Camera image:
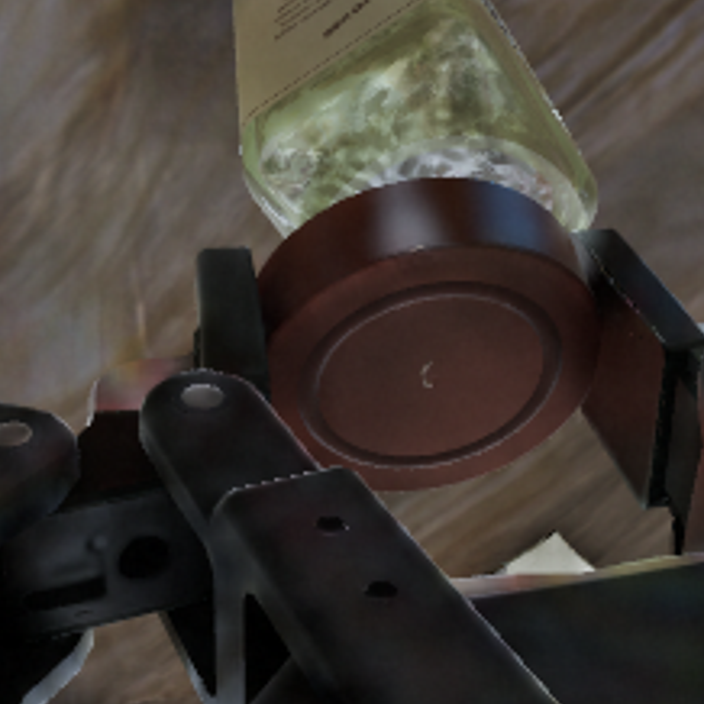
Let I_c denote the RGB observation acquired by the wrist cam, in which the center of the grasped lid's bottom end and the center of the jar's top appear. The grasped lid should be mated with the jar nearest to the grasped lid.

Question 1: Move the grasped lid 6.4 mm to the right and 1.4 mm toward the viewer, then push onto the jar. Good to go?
No. Swing the grasped lid's back end 11° toward the viewer, pivoting on its leading end. Then make that move, and slide it straight on.
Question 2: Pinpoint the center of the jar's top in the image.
[451, 264]
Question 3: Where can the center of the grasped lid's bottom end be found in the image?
[414, 312]
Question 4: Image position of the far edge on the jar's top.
[480, 374]
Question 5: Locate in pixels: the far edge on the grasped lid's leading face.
[446, 417]
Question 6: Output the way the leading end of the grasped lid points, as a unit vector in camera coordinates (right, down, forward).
[-0.05, -0.57, 0.82]
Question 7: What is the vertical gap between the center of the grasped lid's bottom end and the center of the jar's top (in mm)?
6.3 mm
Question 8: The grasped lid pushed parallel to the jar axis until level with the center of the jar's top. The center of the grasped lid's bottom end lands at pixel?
[407, 286]
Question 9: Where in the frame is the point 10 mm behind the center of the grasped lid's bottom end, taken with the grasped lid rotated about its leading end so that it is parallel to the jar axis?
[425, 356]
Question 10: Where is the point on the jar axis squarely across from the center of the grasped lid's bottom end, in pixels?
[459, 289]
